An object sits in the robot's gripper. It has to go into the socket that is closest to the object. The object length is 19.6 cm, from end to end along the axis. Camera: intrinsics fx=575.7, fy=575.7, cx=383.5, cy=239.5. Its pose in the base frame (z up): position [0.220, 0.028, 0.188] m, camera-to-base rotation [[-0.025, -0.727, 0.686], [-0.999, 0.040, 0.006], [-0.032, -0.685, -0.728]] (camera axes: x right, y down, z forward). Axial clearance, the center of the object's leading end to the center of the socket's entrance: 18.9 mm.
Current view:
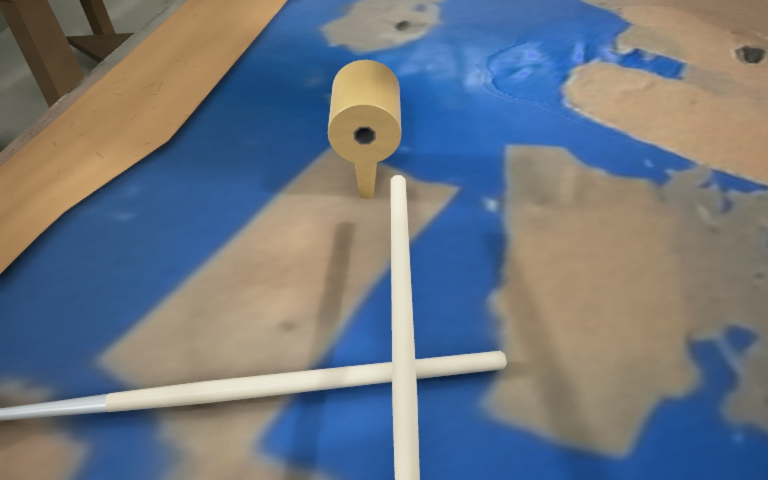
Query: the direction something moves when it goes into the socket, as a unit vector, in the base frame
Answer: [1.00, -0.02, 0.00]
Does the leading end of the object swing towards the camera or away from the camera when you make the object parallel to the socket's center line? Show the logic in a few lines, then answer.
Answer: If it were straight, the object would be seen about 41° from end-on
It's seen about 35° from end-on
Its back end leans 41 - 35 = 6° towards the camera, so its leading end points away from the camera
Answer: Towards
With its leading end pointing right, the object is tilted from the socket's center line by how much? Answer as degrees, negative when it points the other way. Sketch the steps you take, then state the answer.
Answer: Leading end at (397, 180)
50 mm back along its center line: (400, 262)
If it were straight, that would be at (400, 272)
The difference has a component of 0.6 px left
At about 2.83 px/mm, that's 0.6 / 2.83 = 0.2 mm
Its back end leans asin(0.2 / 50) = 0° that way
Answer: 0
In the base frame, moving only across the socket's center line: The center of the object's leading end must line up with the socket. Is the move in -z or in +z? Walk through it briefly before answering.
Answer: Move right ≈ -14.1 mm, along [-0.02, -1.00, -0.04]
Move away from the camera ≈ -8.7 mm, along [0.00, 0.04, -1.00]
z: -14.1 × -0.04 + -8.7 × -1.0 = 9.3 mm
Answer: +z
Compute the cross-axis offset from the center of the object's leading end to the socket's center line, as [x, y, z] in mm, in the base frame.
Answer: [0.3, 13.8, 9.2]
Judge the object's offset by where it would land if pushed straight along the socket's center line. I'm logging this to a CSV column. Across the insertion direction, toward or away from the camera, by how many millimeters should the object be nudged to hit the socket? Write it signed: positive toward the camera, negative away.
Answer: 8.7
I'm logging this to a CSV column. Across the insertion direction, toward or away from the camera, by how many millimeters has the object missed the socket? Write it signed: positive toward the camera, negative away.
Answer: -8.7
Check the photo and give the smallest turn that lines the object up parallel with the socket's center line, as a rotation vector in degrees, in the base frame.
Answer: [0, -6, 0]
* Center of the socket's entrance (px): (364, 135)
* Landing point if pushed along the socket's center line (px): (397, 151)
